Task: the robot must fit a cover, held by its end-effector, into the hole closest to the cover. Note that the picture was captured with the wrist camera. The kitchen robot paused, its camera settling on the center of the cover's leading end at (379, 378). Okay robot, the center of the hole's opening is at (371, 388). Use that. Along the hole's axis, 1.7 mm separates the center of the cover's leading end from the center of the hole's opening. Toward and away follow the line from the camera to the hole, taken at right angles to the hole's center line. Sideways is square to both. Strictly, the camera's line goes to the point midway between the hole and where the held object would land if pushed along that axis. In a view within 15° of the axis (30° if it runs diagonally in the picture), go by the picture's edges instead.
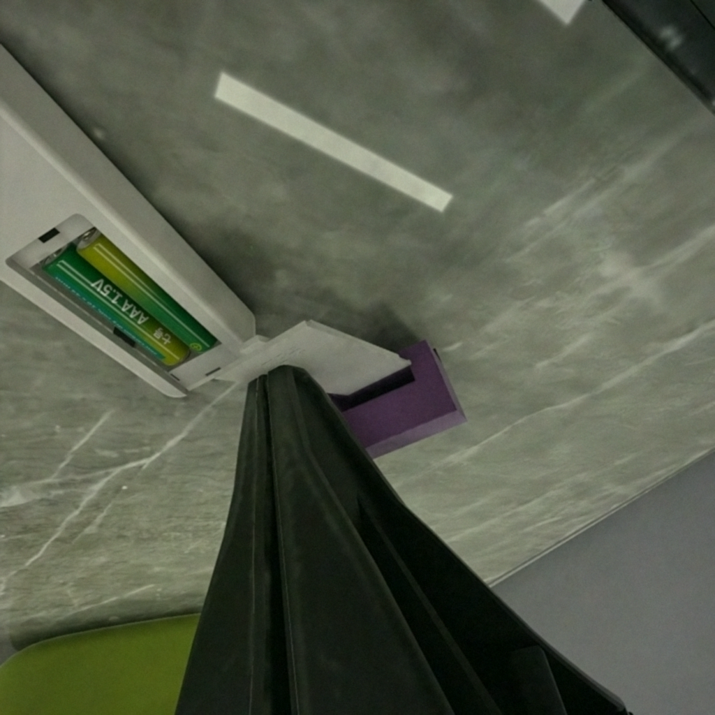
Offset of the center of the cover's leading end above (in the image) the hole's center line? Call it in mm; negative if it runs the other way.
4.0
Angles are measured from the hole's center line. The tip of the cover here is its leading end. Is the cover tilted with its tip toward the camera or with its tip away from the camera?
It's tilted 3° with its tip toward the camera.
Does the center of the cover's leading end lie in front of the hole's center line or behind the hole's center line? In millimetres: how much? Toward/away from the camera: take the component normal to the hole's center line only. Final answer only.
1.0 mm in front
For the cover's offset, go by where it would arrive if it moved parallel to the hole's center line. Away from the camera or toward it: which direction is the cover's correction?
Away from the camera.
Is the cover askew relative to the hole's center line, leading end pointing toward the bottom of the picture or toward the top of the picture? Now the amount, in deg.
8° up
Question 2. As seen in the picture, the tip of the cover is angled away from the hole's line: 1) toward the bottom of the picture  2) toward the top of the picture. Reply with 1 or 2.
2
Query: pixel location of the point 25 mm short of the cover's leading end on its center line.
(343, 369)
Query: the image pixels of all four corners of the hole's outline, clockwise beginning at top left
(330, 395), (407, 361), (415, 380), (337, 414)
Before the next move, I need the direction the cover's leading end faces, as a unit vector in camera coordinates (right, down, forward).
[0.43, 0.13, 0.89]
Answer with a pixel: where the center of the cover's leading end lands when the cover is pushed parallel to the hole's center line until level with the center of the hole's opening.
(380, 379)
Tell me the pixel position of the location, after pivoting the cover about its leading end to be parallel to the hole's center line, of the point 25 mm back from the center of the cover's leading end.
(353, 361)
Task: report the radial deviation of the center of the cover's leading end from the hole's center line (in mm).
4.1
